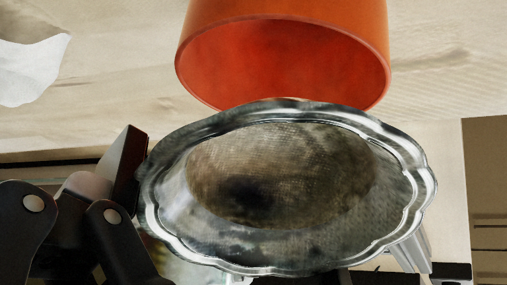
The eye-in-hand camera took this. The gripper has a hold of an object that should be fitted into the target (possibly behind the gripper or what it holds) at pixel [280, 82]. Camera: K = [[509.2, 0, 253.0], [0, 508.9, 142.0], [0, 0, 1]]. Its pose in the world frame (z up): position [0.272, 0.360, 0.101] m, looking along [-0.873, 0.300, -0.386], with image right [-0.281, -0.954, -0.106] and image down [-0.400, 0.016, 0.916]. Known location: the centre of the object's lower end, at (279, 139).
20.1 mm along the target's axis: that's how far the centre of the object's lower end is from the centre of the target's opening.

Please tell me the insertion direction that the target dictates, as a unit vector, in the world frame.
[0.00, 0.00, -1.00]

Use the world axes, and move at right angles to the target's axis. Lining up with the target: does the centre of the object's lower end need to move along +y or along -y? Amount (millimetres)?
+y, 0.4 mm

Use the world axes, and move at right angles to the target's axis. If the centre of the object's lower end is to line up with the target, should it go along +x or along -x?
+x

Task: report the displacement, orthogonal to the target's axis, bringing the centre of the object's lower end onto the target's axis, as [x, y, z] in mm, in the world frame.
[4.3, 0.4, 0.0]

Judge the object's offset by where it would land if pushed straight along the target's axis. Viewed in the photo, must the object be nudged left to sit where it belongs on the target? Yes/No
Yes

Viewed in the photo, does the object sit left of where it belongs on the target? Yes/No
No

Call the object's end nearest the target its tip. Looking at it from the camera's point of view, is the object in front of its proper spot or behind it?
behind

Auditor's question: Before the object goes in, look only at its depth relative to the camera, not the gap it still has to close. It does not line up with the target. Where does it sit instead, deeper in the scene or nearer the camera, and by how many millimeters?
Deeper in the scene, 4.0 mm

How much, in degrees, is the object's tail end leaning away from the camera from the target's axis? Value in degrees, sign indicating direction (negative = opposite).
-19
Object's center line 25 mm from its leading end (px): (282, 199)
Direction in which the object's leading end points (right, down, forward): [0.00, -0.74, 0.67]
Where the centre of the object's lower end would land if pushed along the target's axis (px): (284, 88)
